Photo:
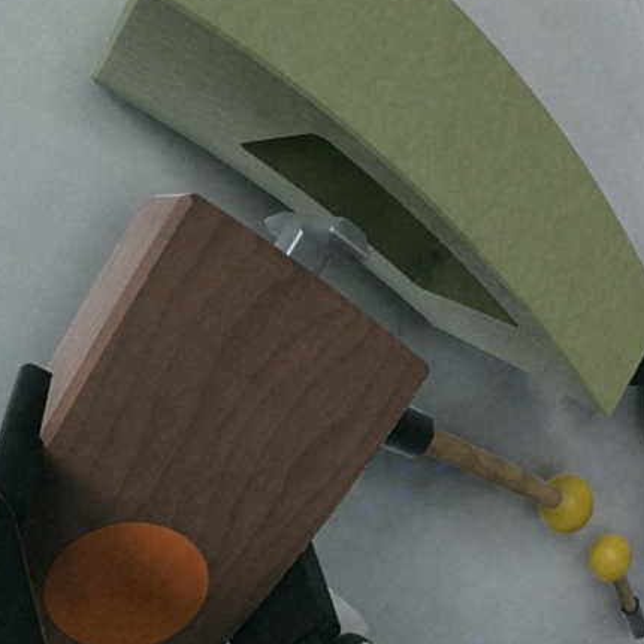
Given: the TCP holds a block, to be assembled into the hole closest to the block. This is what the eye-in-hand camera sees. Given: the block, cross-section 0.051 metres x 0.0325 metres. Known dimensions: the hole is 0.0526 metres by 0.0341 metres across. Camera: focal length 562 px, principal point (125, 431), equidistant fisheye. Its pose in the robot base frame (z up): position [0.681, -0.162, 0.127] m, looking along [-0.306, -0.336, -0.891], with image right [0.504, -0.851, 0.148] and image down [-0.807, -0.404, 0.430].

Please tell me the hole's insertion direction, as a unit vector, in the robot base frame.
[1.00, 0.00, 0.00]
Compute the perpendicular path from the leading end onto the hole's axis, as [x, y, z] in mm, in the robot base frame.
[0.0, -10.6, 1.2]
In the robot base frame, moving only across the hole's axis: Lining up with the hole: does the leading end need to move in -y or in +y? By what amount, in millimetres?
-y, 11 mm
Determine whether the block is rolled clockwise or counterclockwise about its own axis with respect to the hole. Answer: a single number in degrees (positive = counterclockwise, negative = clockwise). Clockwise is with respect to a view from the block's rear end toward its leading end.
2
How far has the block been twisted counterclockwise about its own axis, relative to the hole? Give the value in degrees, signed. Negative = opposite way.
2
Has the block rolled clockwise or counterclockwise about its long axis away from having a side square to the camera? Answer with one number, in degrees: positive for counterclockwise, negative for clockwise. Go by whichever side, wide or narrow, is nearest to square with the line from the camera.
-24
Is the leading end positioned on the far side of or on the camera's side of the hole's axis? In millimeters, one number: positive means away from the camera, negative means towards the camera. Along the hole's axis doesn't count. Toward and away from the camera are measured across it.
-4
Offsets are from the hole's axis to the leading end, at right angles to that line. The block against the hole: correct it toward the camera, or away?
away
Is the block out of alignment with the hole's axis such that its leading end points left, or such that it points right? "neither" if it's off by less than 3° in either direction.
neither
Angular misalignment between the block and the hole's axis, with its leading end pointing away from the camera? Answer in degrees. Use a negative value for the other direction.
1
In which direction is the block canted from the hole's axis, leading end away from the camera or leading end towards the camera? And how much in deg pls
away, 1°
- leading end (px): (321, 220)
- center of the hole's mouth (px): (382, 228)
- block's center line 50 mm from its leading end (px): (170, 458)
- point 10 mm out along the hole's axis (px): (354, 273)
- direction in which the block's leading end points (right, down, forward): [0.50, -0.82, -0.28]
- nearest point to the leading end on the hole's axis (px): (366, 255)
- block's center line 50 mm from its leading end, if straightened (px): (169, 455)
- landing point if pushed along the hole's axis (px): (338, 192)
